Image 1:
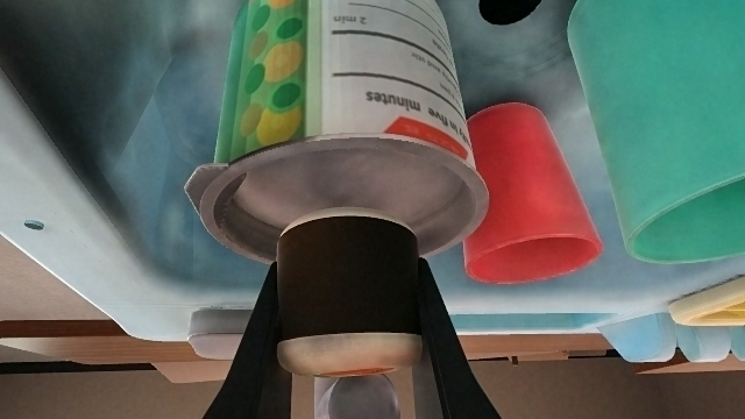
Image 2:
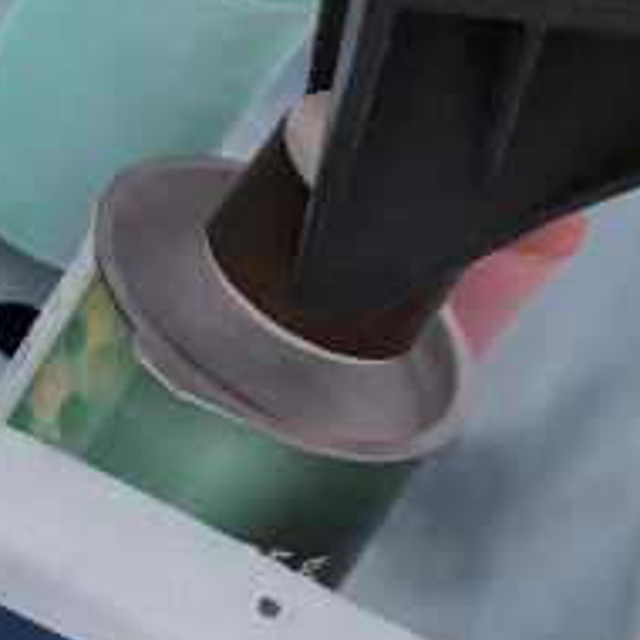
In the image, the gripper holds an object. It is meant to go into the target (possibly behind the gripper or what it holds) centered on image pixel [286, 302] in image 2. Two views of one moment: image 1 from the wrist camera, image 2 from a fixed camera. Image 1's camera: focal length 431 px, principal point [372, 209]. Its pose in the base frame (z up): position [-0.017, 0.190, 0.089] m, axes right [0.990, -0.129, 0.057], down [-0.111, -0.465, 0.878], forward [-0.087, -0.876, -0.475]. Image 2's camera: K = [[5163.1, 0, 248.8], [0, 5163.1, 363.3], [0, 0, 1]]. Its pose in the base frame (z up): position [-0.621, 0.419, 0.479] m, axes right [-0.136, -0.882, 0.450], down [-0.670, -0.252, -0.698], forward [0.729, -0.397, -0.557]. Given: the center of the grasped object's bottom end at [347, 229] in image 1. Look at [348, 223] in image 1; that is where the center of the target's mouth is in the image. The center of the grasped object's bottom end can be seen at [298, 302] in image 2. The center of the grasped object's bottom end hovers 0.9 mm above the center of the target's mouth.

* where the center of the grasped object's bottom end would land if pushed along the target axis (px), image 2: [296, 306]
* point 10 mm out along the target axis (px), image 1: [349, 262]
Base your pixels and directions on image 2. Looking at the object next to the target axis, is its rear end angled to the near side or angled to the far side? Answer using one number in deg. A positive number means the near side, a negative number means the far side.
-1
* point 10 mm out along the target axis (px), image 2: [316, 256]
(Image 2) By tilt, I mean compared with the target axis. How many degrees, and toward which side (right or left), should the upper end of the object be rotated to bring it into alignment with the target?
3° to the left
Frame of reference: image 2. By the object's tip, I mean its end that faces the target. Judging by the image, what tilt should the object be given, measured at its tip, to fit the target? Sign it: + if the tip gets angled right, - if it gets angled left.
3°
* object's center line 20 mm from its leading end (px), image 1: [350, 312]
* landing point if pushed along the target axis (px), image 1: [347, 226]
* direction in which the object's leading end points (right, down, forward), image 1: [-0.06, -0.91, 0.42]
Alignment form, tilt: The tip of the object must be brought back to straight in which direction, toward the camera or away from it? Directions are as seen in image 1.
The tip must be brought back 4° away from the camera.
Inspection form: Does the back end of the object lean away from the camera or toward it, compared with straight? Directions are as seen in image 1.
The back end leans 4° away from the camera.
